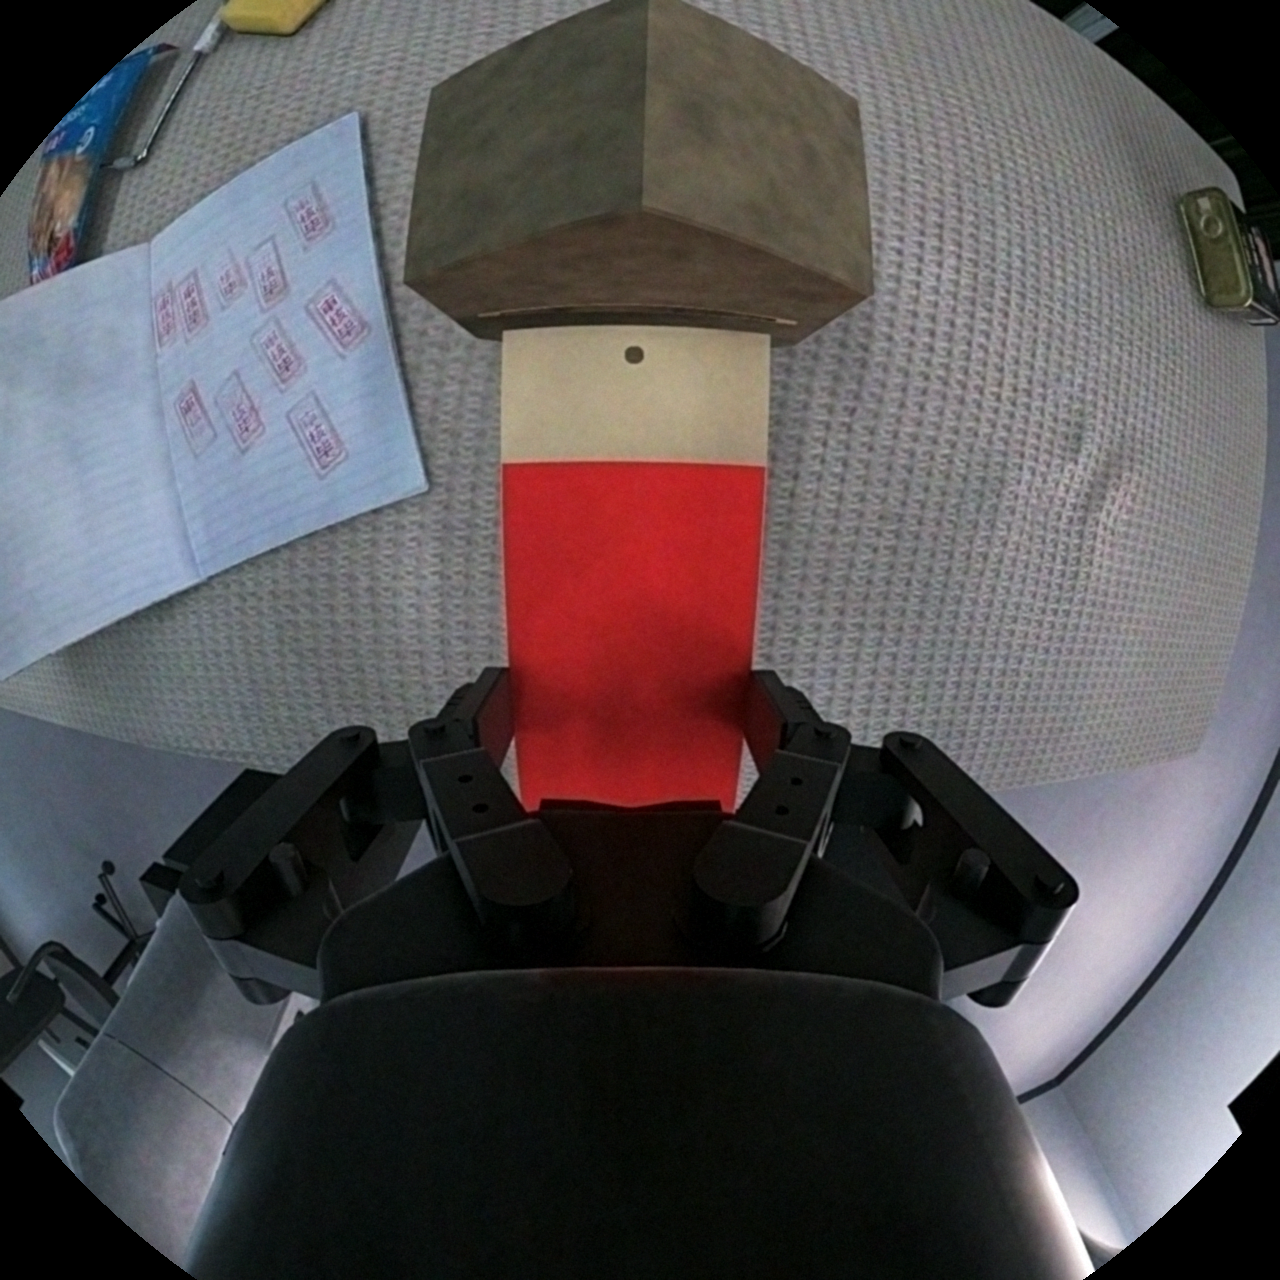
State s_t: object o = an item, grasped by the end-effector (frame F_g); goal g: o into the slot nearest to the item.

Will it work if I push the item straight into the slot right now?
Yes. It's lined up and straight, so guide it straight in.
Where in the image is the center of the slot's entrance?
(637, 308)
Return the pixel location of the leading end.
(636, 325)
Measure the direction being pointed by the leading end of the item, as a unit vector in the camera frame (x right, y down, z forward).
[0.02, -0.95, -0.32]
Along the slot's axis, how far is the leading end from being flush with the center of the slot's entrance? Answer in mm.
5.3 mm
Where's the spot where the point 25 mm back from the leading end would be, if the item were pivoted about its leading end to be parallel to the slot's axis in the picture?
(634, 418)
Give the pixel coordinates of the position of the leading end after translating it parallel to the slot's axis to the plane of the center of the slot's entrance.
(637, 306)
